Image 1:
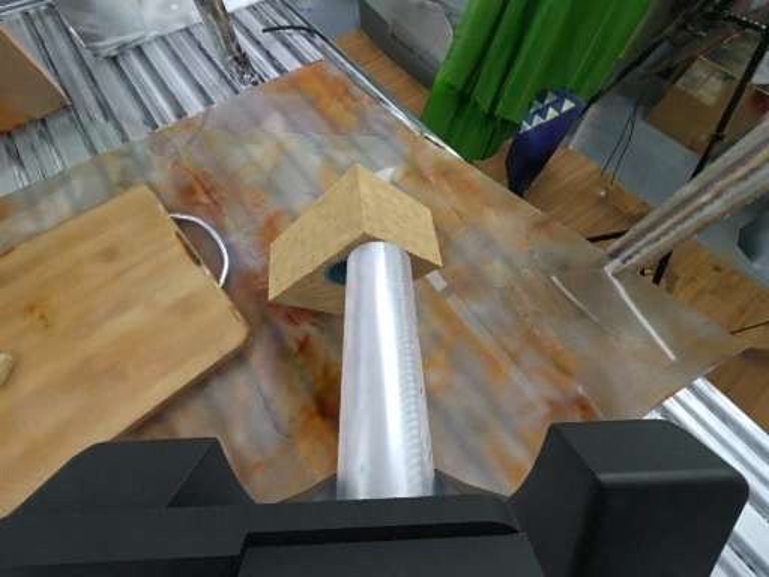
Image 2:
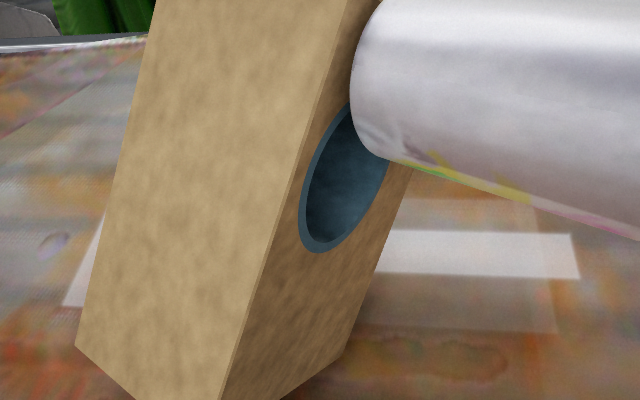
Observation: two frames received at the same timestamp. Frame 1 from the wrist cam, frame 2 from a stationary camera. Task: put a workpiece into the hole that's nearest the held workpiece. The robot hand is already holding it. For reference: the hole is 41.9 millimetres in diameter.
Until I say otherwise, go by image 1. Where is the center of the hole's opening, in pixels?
x=357, y=272
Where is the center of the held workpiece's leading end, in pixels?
x=378, y=262
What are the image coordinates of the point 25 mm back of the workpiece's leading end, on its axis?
x=379, y=294
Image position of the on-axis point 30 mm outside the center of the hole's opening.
x=360, y=311
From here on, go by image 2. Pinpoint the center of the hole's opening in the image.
x=352, y=172
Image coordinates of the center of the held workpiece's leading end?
x=402, y=75
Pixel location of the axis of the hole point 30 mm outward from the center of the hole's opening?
x=455, y=217
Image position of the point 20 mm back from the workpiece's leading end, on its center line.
x=478, y=89
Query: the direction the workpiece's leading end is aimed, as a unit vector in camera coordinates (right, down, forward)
[-0.72, -0.31, 0.63]
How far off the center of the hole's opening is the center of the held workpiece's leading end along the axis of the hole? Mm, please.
6.5 mm
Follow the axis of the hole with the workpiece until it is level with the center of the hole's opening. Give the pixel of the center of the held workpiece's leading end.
x=379, y=67
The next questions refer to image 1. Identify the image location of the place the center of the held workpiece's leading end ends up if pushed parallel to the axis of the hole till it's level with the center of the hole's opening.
x=377, y=254
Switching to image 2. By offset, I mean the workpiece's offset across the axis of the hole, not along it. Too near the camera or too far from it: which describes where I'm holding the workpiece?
Too near the camera.
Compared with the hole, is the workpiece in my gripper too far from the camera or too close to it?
It's too close to the camera.
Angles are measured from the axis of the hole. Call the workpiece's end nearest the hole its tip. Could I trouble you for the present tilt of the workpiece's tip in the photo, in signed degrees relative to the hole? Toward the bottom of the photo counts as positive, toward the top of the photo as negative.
+4°
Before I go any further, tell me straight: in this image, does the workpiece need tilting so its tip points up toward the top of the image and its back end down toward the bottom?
Yes
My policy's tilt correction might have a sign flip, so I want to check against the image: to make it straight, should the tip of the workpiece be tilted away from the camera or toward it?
The tip should be tilted toward the camera.
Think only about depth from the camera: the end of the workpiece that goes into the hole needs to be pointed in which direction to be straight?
Toward the camera
